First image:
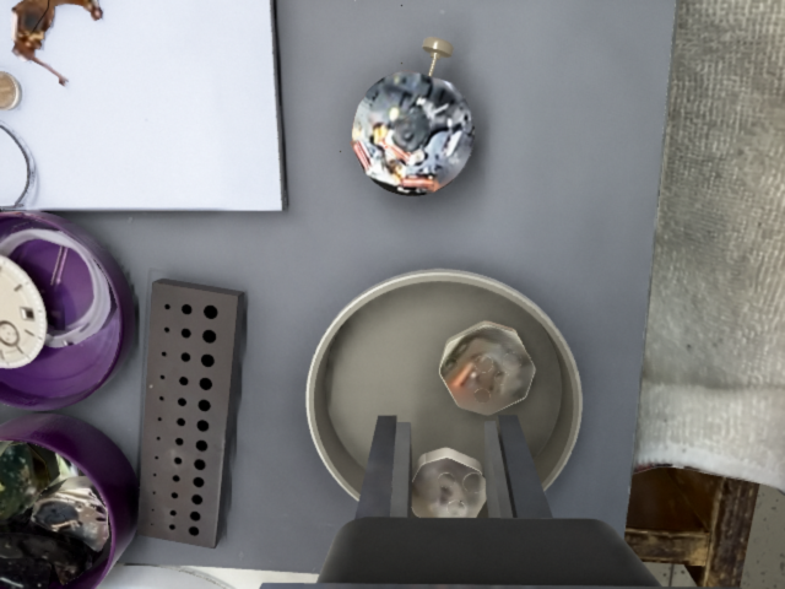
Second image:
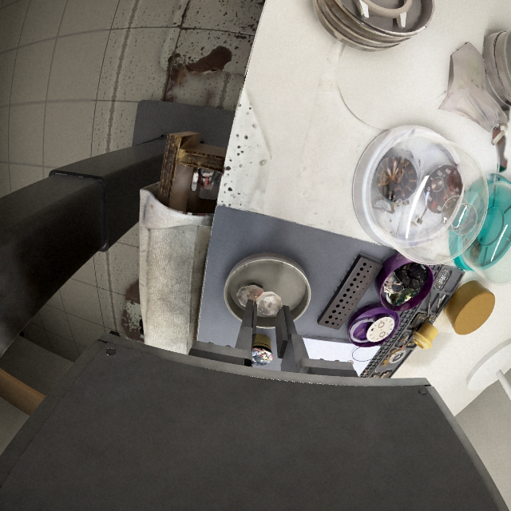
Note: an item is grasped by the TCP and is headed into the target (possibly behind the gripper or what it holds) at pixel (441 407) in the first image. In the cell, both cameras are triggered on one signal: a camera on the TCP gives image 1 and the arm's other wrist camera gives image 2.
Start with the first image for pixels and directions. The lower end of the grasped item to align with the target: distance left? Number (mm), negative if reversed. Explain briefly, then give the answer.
Leading end at (446, 482), target at (441, 407)
Gap along the axis ≈ 18.3 mm
Pushed straight in, it lands at (445, 446)
Its miss has a component of 3.0 px right
Scale that way ≈ 4.02 px/mm
Offset = 3.0 / 4.02 = 0.7 mm
Final answer: 0.7
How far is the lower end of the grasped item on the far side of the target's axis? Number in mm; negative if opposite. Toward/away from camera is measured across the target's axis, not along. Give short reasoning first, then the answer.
The first image: leading end at (446, 482), target at (441, 407)
The second image: leading end at (269, 302), target at (267, 297)
Let g be the gap along the axis, d the offset away from the first image's camera, and s the offset to the right in the first image
s ≈ 0.8 mm
In the first image it looks 16.5 mm out along the axis: 0.38 g + 0.93 d - 0.01 s = 16.5
In the second image it looks 3.0 mm out along the axis: 0.61 g - 0.78 d - 0.15 s = 3.0
Solving: g = 18.3 mm, d = 10.3 mm
Final answer: 10.3
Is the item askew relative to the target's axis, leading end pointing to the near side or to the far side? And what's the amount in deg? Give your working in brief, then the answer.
Leading end at (446, 482)
10 mm back along its center line: (448, 510)
If it were straight, that would be at (447, 507)
The difference has a component of 3.3 px to the far side
At about 4.4 px/mm, that's 3.3 / 4.4 = 0.7 mm
Its rear end leans asin(0.7 / 10) = 4° that way, so its leading end points to the near side
Final answer: Near side, 4°
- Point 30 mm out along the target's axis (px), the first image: (442, 465)
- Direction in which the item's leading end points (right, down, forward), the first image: [0.05, -0.28, 0.96]
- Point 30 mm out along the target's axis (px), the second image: (267, 324)
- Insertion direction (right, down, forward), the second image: [0.04, -0.48, 0.88]
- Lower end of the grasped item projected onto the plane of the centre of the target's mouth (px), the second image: (268, 286)
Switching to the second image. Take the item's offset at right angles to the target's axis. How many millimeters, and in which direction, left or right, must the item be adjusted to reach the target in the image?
1.3 mm, left
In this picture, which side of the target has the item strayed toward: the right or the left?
It has strayed toward the right.
